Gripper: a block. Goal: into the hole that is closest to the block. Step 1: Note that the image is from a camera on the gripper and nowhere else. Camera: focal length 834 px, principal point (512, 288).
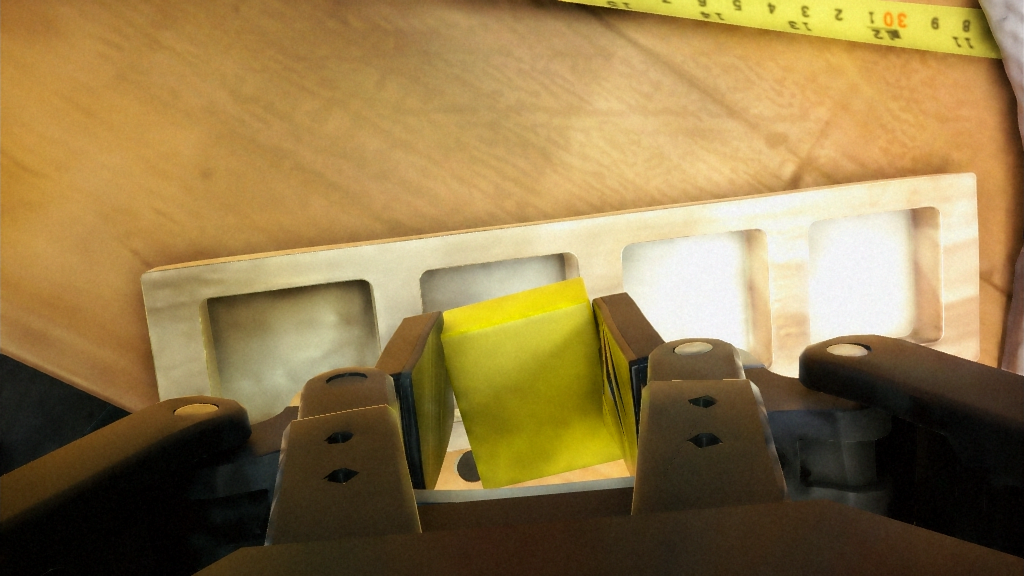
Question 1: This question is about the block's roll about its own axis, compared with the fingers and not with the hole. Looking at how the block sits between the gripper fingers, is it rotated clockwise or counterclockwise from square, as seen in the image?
Counterclockwise
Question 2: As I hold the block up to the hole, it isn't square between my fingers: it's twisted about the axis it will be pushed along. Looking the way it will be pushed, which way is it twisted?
Counterclockwise
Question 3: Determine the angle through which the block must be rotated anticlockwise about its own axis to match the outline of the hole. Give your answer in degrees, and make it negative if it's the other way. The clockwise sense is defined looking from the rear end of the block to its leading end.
-10
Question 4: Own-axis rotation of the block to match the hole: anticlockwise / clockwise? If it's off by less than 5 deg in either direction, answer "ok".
clockwise
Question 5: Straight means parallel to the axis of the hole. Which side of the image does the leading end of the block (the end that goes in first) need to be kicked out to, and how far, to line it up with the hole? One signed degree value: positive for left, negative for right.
11°
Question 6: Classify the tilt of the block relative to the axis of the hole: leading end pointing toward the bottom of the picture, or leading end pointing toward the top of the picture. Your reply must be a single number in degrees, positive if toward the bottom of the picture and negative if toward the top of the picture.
-8
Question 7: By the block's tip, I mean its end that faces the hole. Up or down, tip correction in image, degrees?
Down 8°
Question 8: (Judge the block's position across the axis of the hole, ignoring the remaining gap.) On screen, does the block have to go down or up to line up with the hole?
Down
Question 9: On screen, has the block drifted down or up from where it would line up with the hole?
Up
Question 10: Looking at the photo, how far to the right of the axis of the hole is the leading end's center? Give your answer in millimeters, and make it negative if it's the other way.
-2.2
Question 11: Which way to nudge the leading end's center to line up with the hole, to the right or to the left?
right
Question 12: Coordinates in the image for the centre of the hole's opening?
(506, 337)
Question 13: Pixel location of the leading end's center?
(533, 367)
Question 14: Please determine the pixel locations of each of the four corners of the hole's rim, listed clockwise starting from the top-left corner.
(417, 271), (576, 250), (590, 399), (436, 424)
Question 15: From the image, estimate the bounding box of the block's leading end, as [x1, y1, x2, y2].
[442, 274, 620, 455]
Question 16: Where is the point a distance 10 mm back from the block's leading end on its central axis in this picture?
(534, 387)
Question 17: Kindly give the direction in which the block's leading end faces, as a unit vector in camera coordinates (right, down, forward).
[0.00, -0.28, 0.96]
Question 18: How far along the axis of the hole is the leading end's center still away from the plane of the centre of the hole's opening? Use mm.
39.5 mm
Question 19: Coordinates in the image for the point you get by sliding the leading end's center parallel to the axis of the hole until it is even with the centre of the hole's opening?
(497, 329)
